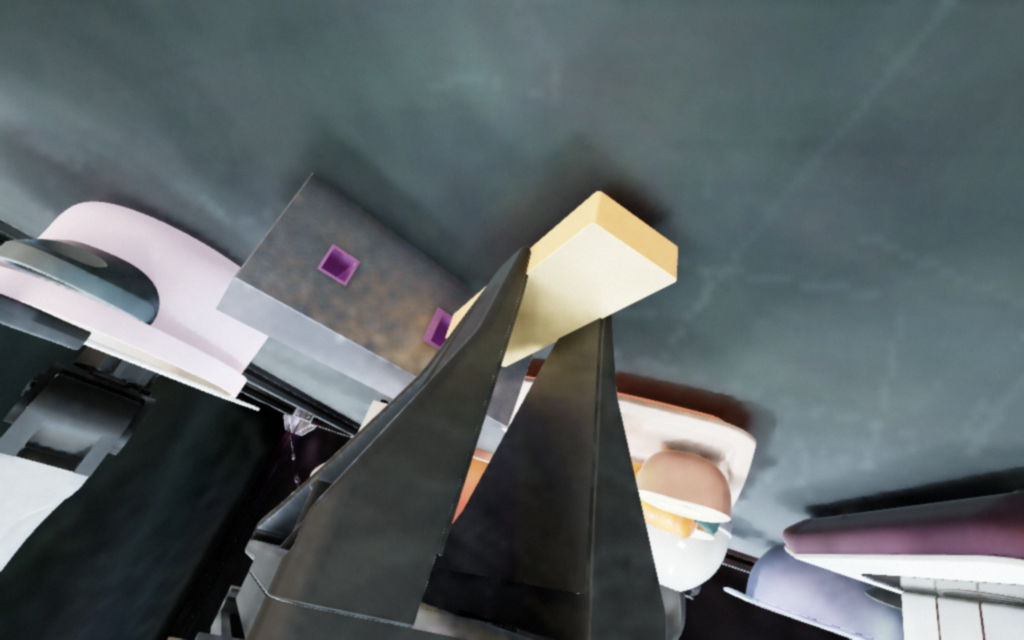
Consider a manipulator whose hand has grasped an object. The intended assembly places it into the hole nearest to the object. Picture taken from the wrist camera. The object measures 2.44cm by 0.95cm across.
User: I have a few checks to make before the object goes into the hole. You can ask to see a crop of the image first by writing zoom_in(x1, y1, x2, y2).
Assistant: zoom_in(320, 110, 730, 520)
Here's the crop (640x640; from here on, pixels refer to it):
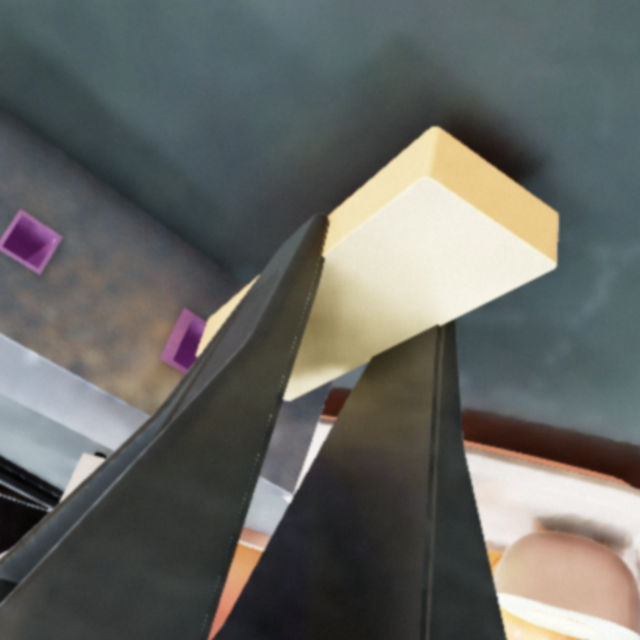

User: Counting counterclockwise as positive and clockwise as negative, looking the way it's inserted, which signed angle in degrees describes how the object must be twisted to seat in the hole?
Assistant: -2°

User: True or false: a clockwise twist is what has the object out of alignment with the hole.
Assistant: False

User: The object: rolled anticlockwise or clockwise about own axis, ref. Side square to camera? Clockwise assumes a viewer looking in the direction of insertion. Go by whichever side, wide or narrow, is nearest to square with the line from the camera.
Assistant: Anticlockwise

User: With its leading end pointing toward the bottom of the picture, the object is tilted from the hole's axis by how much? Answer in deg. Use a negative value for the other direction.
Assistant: 12

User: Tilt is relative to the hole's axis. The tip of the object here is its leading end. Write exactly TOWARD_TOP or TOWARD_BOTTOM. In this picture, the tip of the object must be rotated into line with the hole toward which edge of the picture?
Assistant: TOWARD_TOP

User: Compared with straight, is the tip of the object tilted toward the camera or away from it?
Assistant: The tip is tilted 5° away from the camera.

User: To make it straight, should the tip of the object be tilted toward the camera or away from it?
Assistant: The tip should be tilted 5° toward the camera.
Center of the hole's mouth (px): (226, 367)
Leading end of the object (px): (248, 361)
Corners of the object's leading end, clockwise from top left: (207, 319), (298, 365), (288, 401), (193, 356)
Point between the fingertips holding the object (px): (371, 271)
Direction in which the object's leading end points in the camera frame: [-0.51, 0.34, 0.79]
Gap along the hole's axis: 9.0 mm
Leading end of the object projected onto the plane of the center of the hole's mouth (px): (226, 365)
